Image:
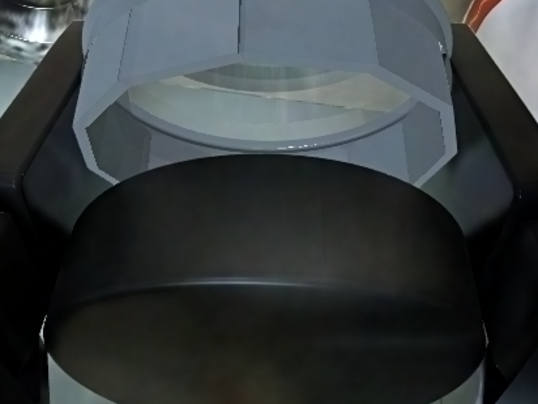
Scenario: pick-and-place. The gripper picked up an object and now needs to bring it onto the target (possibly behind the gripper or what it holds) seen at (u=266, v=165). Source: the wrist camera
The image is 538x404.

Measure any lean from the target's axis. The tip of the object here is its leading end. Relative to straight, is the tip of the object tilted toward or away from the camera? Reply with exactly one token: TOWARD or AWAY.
AWAY

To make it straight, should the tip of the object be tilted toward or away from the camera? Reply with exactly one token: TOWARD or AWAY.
TOWARD

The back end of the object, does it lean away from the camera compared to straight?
No

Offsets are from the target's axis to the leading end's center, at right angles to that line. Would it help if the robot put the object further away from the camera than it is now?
No

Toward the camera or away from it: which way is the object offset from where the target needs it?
Away
